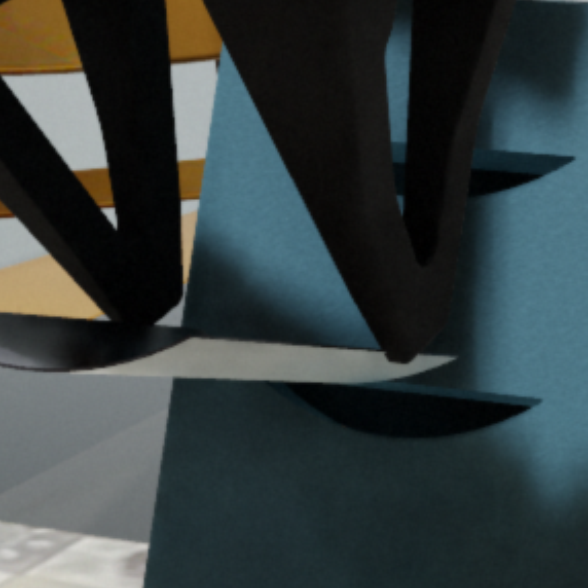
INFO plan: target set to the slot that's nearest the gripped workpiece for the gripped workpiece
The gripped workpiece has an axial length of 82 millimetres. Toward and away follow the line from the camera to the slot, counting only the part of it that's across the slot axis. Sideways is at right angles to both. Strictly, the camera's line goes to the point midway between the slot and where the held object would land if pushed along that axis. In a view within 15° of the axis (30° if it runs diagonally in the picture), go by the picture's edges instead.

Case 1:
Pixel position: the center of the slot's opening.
(390, 409)
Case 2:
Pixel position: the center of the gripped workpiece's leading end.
(323, 361)
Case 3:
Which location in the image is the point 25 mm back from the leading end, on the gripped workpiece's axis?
(248, 357)
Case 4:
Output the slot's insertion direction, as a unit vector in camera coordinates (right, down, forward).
[0.22, 0.08, 0.97]
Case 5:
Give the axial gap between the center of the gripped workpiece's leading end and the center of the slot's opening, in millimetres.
5.6 mm
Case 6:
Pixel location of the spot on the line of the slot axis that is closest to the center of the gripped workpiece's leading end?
(381, 405)
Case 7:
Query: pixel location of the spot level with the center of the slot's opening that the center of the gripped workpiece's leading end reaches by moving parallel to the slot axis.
(333, 366)
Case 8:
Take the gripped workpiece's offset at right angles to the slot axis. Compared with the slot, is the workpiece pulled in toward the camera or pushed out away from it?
Pushed out
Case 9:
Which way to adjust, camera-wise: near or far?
Near.
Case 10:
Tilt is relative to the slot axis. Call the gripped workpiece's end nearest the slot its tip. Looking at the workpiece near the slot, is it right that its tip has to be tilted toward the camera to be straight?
No
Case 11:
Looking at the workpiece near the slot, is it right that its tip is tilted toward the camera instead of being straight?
Yes
